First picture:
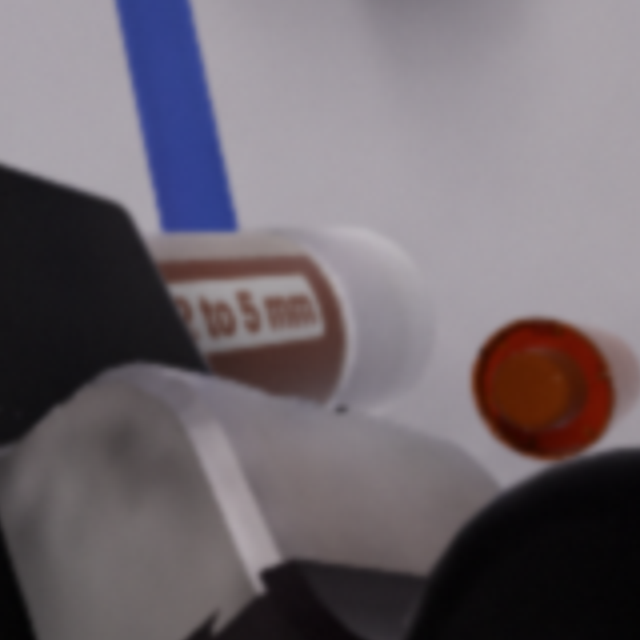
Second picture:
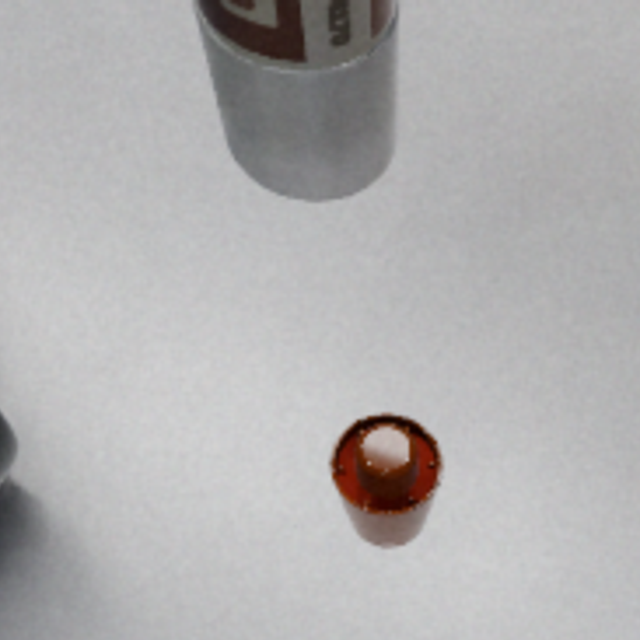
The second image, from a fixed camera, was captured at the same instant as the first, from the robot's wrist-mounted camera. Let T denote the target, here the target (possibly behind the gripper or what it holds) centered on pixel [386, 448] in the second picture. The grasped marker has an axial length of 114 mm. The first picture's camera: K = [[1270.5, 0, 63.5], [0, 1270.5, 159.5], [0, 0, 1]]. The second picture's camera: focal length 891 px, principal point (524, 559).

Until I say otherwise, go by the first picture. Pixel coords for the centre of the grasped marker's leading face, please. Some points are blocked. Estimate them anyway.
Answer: (347, 321)
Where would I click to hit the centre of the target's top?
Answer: (526, 391)
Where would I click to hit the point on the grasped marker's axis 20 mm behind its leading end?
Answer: (234, 336)
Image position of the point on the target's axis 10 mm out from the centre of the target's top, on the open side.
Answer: (499, 398)
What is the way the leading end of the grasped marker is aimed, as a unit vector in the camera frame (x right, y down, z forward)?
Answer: [0.64, 0.04, 0.77]
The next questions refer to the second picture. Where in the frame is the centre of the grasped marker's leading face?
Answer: (313, 132)
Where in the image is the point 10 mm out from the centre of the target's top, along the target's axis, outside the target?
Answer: (385, 420)
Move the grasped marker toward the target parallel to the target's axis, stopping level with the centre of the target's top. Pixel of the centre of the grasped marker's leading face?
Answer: (344, 397)
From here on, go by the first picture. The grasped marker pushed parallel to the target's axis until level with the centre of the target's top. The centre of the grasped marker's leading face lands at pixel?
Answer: (544, 305)
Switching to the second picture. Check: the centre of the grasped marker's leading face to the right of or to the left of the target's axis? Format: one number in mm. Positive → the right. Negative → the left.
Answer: -6
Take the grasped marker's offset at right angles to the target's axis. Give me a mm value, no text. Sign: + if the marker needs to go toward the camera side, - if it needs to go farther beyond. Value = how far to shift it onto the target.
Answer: 10
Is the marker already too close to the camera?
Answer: No
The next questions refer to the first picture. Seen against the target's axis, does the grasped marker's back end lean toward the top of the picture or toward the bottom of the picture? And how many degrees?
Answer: Down, 1 deg
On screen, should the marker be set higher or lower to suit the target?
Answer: lower
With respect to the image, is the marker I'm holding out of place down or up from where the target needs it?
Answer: up
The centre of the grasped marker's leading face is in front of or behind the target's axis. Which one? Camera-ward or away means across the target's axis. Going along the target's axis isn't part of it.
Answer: In front
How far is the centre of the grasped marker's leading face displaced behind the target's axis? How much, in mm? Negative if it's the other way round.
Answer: -5
